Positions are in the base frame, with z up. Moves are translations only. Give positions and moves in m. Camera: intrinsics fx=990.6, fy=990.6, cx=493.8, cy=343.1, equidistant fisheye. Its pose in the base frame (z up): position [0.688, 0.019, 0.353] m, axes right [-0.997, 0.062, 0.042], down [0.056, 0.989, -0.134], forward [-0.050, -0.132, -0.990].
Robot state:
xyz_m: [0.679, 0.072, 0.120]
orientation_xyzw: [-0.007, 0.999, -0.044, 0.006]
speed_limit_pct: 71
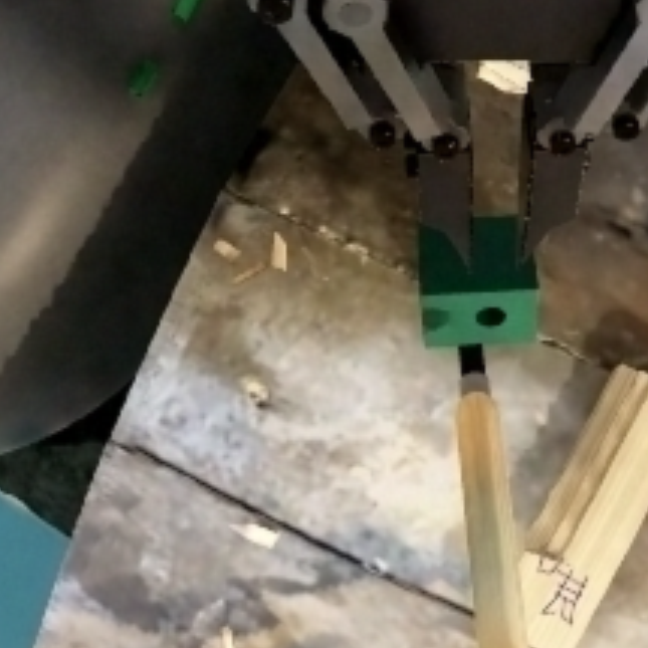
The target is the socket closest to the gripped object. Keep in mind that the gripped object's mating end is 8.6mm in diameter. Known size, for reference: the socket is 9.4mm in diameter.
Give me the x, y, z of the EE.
[0.679, 0.072, 0.120]
